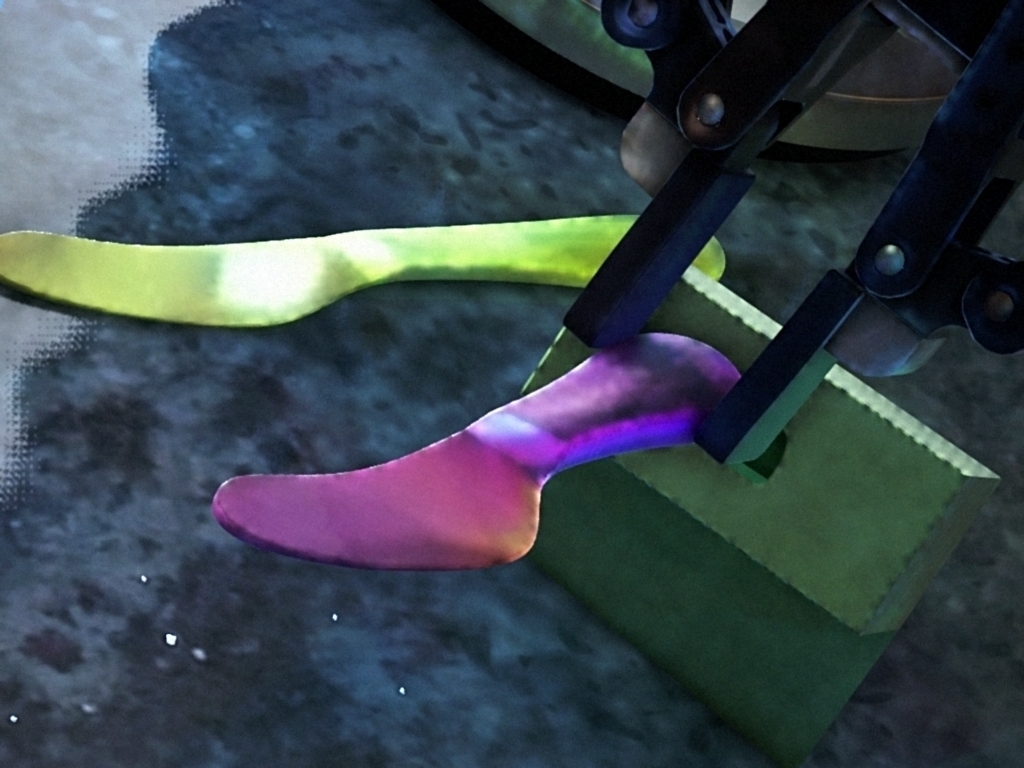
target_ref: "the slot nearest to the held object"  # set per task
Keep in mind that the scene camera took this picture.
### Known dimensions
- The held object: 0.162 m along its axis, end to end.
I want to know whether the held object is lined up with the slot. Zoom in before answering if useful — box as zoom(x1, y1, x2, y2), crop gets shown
zoom(470, 170, 850, 550)
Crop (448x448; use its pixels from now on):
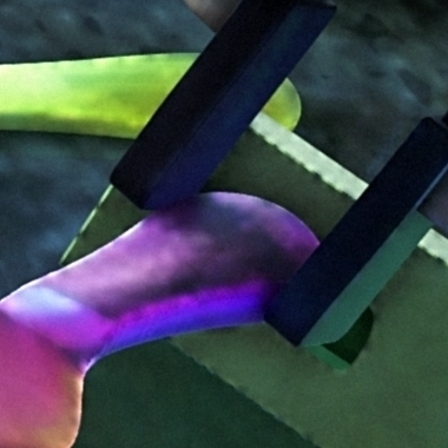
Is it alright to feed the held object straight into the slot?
No. Tilt the held object's tail end 9° right and 11° up in the image, pivoting on its leading end. Shift the held object 6.9 mm down in the image. Then push it straight in.
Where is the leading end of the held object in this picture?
(278, 233)
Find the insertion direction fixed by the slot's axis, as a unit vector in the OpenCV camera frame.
[0.26, 0.04, 0.96]
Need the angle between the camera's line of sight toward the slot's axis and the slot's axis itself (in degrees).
12°
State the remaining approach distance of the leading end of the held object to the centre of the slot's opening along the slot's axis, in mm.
Can't tell exactly from nearly end-on: probably 0 to 34 mm. A side view would help.
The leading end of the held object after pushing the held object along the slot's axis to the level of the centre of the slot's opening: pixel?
(285, 235)
